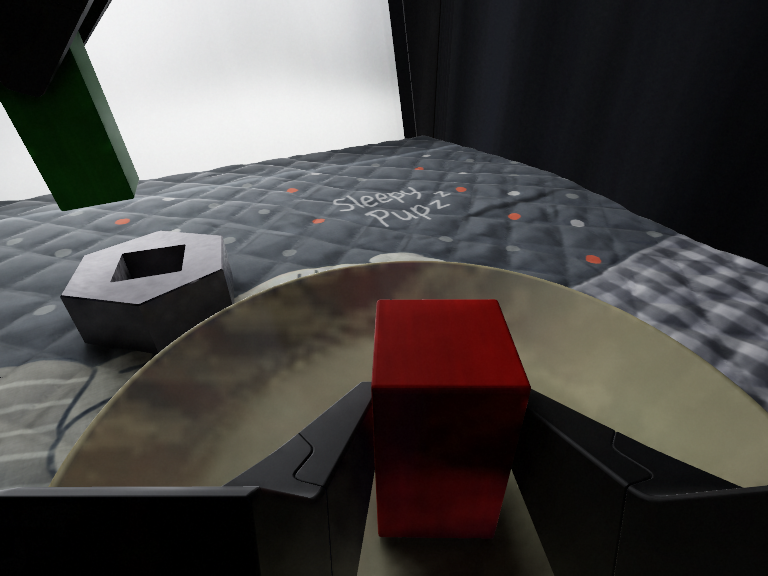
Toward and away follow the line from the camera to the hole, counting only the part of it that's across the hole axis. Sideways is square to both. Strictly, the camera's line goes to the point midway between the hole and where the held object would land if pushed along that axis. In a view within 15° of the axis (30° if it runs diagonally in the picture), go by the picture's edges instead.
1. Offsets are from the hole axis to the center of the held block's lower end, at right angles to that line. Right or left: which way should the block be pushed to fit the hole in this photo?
It should be pushed to the right.
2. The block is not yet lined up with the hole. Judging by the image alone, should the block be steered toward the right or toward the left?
Toward the right
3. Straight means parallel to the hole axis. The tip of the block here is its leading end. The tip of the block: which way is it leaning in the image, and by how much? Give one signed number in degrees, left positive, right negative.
-3.1°
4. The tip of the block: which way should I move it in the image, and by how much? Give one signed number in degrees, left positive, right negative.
3.1°
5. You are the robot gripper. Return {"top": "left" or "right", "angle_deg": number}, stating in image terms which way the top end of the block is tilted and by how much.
{"top": "left", "angle_deg": 3.1}
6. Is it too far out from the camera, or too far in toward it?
Too far out from the camera, 13.0 mm.
